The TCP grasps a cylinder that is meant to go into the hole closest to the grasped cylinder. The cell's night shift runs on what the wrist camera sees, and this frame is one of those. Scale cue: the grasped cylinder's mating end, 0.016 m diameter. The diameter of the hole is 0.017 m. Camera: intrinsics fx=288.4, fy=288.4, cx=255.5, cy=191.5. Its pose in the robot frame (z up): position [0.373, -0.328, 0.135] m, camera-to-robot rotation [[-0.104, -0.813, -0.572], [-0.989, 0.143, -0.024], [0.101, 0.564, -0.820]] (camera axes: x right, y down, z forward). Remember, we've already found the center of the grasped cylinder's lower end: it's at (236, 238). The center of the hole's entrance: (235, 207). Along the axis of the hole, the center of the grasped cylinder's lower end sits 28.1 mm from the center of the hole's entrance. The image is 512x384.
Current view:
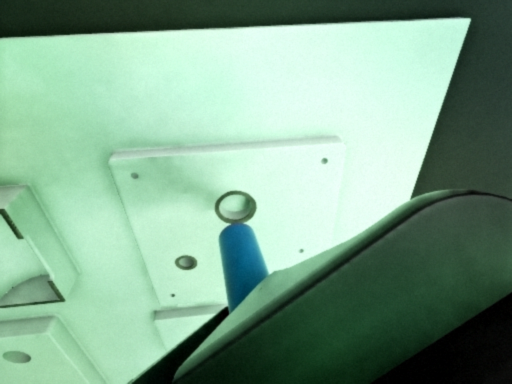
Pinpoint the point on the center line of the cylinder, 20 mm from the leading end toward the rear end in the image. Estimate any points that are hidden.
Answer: (244, 268)

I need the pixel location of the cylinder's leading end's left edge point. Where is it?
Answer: (218, 240)

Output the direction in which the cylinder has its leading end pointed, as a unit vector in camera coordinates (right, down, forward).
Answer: [-0.20, -0.42, 0.89]

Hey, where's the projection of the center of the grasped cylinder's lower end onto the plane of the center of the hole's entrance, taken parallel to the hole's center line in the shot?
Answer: (234, 200)

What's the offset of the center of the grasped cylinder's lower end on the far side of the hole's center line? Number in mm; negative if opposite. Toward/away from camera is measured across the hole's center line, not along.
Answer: -5

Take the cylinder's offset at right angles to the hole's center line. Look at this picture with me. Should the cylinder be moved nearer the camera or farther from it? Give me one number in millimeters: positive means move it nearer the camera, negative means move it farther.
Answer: -5 mm

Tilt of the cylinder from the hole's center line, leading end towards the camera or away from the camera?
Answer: away

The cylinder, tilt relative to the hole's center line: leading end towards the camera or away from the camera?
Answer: away

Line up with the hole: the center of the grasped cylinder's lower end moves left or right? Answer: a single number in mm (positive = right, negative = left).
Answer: 0

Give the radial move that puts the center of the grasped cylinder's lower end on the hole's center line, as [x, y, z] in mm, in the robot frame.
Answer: [-5.1, 0.0, 0.0]

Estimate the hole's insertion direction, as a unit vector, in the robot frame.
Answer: [0.00, 0.00, -1.00]

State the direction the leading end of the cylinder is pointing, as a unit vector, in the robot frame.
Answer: [-0.15, 0.12, -0.98]
